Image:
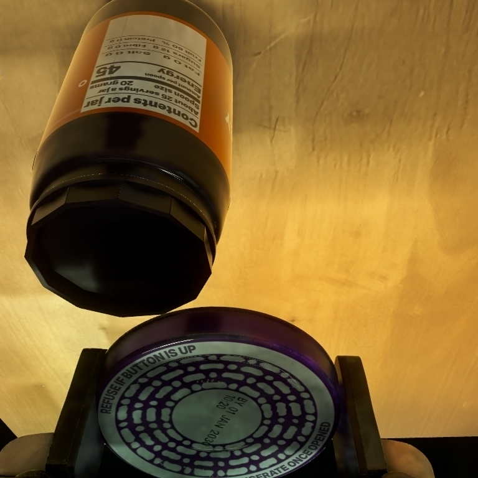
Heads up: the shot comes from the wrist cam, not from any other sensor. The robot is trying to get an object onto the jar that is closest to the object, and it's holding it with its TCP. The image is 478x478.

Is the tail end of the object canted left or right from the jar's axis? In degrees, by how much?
1° left
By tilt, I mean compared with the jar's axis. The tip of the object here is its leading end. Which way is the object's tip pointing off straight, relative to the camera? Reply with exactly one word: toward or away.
away
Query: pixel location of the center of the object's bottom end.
[217, 393]
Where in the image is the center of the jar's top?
[119, 265]
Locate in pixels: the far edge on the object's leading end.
[203, 460]
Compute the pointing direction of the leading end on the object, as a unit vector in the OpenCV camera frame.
[-0.01, -0.59, 0.81]
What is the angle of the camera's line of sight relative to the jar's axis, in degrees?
51
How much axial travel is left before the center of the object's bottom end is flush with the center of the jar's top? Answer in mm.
42 mm
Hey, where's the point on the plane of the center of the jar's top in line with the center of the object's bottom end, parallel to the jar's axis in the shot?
[220, 274]
